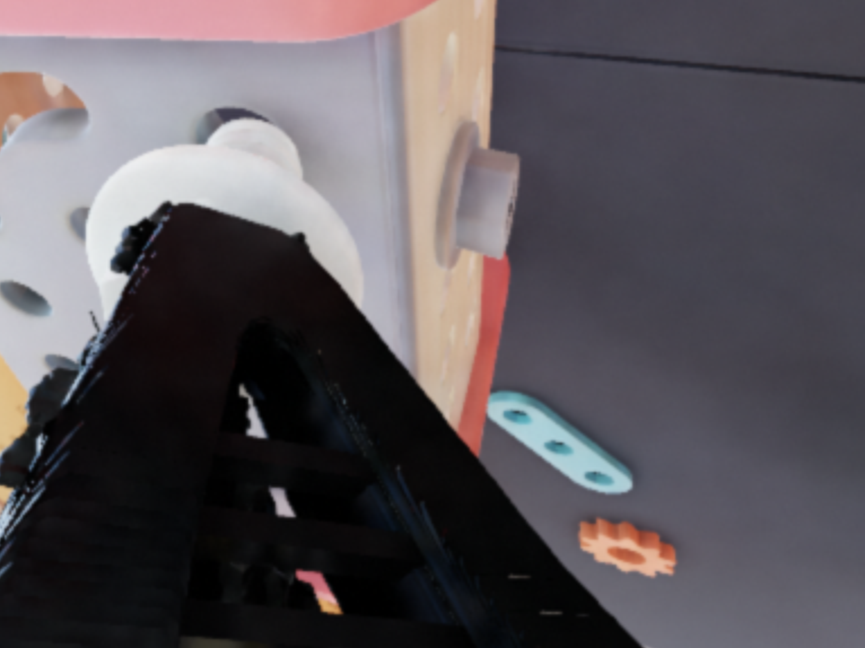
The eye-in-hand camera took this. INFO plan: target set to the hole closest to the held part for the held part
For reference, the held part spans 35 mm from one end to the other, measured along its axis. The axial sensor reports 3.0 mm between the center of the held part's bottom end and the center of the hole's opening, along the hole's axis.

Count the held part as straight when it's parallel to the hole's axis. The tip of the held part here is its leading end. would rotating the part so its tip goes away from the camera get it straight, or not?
no
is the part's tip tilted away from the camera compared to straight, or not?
yes
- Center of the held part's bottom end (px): (255, 152)
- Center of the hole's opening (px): (241, 145)
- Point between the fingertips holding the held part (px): (185, 287)
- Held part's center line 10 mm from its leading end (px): (241, 192)
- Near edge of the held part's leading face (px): (269, 117)
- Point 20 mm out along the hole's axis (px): (199, 247)
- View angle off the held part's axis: 36°
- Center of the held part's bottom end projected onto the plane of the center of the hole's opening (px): (260, 139)
